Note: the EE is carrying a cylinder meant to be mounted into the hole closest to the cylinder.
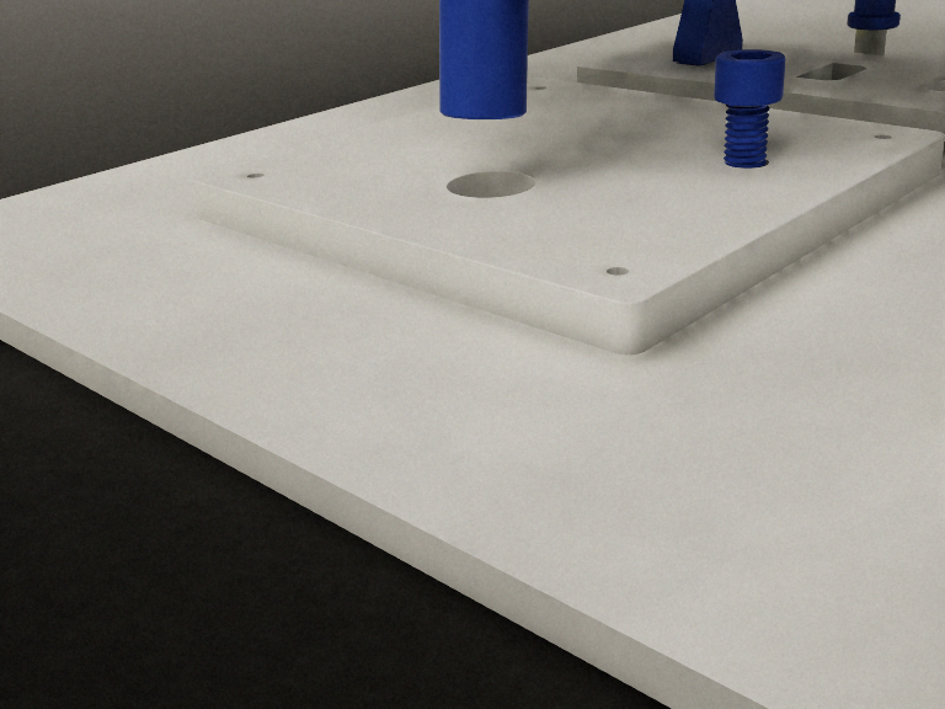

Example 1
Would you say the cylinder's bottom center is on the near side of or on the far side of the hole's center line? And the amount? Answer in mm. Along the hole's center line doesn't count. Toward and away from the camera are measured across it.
Near side, 2.0 mm

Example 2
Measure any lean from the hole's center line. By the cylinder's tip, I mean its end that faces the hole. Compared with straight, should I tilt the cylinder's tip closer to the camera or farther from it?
Farther from the camera.

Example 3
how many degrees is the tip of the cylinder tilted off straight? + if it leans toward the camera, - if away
+6.1°

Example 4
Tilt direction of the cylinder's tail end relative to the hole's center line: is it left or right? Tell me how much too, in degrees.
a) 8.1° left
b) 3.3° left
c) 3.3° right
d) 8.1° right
c
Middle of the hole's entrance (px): [491, 183]
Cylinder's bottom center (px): [483, 114]
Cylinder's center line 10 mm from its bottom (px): [483, 57]
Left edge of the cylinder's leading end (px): [439, 113]
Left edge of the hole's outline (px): [446, 185]
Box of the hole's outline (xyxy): [446, 171, 535, 197]
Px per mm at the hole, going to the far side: 1.6
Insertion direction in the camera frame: [0.05, 0.90, 0.43]
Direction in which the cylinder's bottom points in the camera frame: [-0.01, 0.94, 0.34]
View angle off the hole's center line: 73.0°
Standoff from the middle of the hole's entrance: 13.8 mm
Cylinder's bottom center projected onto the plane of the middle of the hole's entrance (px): [486, 186]
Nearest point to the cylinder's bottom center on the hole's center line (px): [487, 111]
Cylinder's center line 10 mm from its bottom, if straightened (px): [480, 58]
